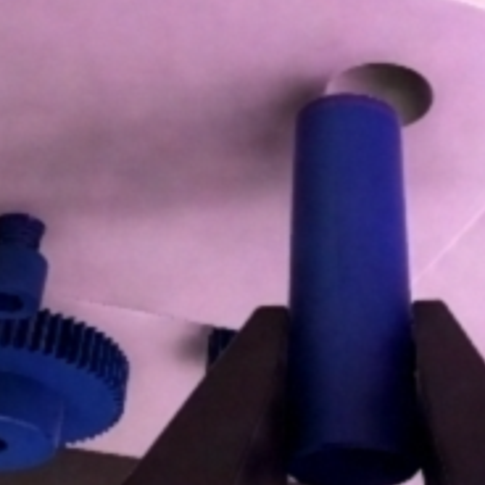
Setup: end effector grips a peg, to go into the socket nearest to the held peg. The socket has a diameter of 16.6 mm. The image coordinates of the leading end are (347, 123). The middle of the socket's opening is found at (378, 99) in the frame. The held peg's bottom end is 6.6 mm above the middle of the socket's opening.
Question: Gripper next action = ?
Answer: Shift the peg 0.0048 m right and 0.0028 m away from the camera. Then push it straight in.

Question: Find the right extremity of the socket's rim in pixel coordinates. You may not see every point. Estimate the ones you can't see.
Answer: (432, 98)

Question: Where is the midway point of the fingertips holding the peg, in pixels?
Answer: (361, 319)

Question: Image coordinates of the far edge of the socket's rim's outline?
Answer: (378, 132)

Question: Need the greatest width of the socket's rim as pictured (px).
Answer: 109 px

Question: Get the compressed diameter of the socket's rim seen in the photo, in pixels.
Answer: 68 px

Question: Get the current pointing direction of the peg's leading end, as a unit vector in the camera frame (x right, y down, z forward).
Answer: [0.00, -0.73, 0.68]

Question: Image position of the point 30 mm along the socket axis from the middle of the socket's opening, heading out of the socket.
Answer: (385, 274)

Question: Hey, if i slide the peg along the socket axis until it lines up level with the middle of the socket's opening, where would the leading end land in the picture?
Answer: (346, 88)

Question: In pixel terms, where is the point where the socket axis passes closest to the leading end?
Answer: (379, 134)
